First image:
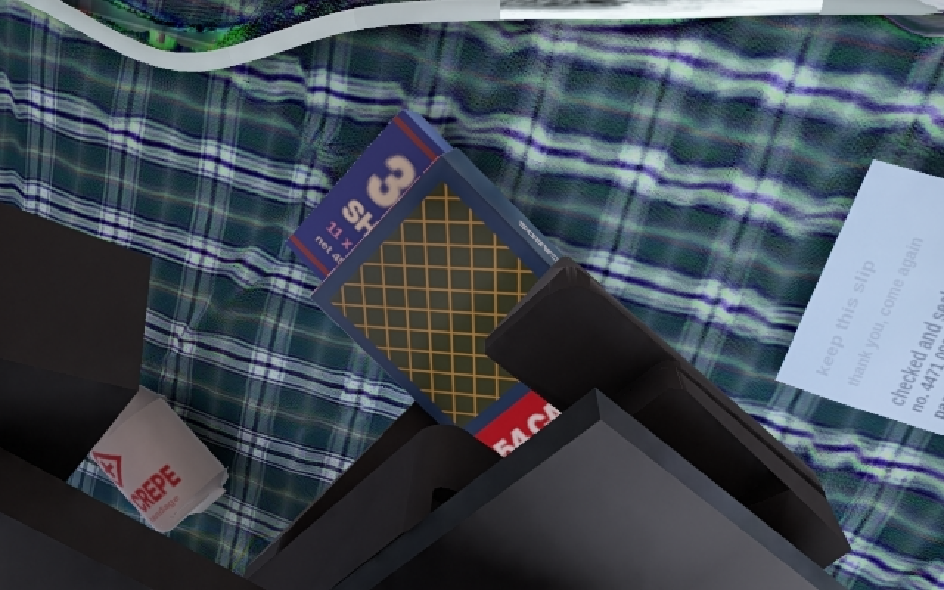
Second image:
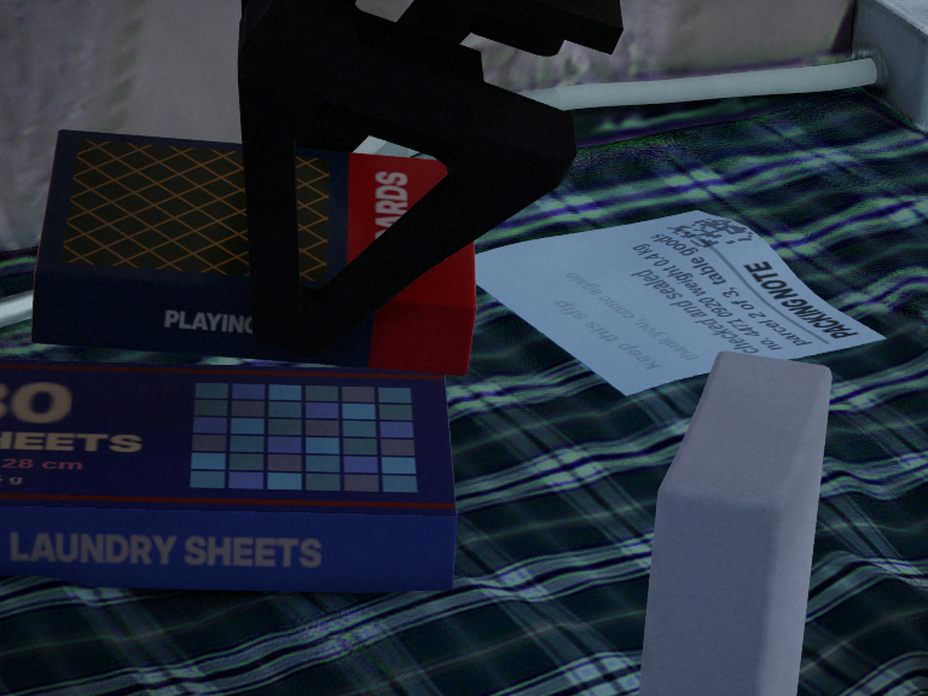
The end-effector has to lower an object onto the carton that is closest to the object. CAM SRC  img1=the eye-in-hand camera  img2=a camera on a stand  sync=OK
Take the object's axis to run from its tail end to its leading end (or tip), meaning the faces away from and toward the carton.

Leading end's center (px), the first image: (497, 321)
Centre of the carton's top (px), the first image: (454, 295)
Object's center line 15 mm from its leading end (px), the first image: (486, 341)
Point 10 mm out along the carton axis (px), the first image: (448, 302)
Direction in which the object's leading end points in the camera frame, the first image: [0.24, -0.33, 0.91]
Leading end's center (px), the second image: (254, 285)
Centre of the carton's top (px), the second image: (181, 432)
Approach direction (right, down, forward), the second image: [-0.05, 0.89, 0.45]
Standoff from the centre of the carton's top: 29 mm
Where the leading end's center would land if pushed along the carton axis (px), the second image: (250, 406)
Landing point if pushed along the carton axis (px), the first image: (510, 300)
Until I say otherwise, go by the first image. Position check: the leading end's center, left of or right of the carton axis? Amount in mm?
Right, 20 mm
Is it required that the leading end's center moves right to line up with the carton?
No
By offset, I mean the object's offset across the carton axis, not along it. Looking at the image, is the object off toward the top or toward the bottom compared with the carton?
It's off toward the bottom of the image.
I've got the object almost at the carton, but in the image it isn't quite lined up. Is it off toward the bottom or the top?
bottom
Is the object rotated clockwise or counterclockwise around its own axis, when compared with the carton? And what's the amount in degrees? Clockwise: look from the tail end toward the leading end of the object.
Clockwise, 1 degree
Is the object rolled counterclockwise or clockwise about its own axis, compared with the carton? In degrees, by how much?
Clockwise, 1 degree
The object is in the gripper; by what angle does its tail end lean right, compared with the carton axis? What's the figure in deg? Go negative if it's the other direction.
-3
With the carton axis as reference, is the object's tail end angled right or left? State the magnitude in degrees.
Left, 3 degrees
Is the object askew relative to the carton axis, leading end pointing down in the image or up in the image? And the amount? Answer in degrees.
Up, 7 degrees
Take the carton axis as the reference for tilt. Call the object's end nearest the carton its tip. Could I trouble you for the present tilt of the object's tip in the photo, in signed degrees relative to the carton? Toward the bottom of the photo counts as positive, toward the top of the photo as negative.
-7°
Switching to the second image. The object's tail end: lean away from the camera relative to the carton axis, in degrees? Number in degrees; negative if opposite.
-7
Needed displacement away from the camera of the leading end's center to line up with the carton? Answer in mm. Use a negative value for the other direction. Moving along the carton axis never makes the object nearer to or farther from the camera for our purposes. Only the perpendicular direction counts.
-13
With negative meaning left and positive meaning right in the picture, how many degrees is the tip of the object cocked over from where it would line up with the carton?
-3°
